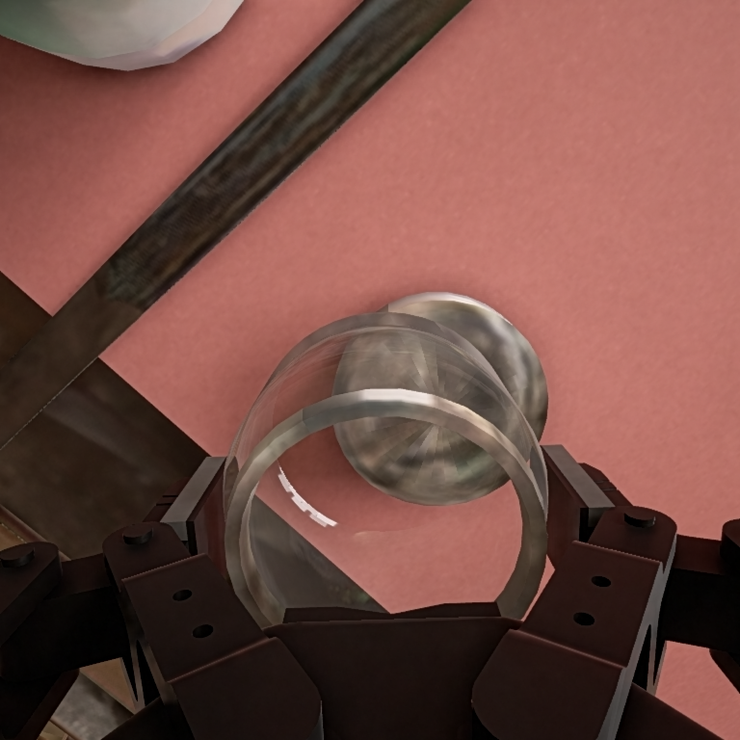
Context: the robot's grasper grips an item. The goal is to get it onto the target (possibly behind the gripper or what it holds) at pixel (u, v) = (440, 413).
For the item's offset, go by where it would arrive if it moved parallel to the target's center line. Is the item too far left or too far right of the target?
left
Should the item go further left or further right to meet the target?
right
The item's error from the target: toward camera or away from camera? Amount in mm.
Away from camera, 1.5 mm.
